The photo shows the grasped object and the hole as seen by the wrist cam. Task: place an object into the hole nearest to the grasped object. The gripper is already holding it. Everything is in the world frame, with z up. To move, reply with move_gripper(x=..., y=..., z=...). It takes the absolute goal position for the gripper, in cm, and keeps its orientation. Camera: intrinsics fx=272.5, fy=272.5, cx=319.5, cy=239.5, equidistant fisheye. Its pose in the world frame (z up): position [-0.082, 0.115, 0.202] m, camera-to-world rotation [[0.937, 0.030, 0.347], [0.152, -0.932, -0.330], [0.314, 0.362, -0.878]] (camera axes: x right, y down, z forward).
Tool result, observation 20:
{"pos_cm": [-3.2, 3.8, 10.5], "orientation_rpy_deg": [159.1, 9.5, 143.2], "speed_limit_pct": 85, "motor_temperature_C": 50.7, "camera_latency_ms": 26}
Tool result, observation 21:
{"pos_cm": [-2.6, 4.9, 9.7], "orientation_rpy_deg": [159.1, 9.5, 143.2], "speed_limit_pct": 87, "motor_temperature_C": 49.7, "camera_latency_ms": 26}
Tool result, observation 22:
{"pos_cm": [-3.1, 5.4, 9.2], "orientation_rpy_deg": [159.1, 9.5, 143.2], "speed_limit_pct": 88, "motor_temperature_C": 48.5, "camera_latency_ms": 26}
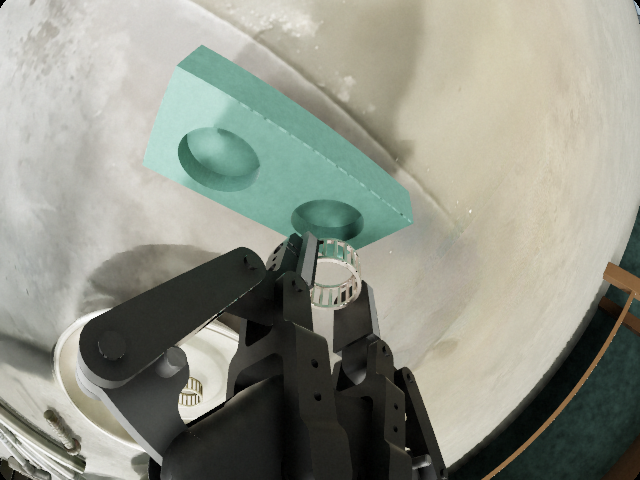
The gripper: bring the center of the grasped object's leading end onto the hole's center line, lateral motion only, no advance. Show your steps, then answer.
Now at [-3.1, 5.4, 9.2]
Move by [-0.6, 1.0, 0.7]
x: -3.1 - 0.6 = -3.7
y: 5.4 + 1.0 = 6.4
z: 9.2 + 0.7 = 9.9
Answer: move_gripper(x=-3.7, y=6.4, z=9.9)

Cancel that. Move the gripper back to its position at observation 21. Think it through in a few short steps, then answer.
Now at [-3.1, 5.4, 9.2]
Move by [0.5, -0.5, 0.5]
x: -3.1 + 0.5 = -2.6
y: 5.4 - 0.5 = 4.9
z: 9.2 + 0.5 = 9.7
Answer: move_gripper(x=-2.6, y=4.9, z=9.7)
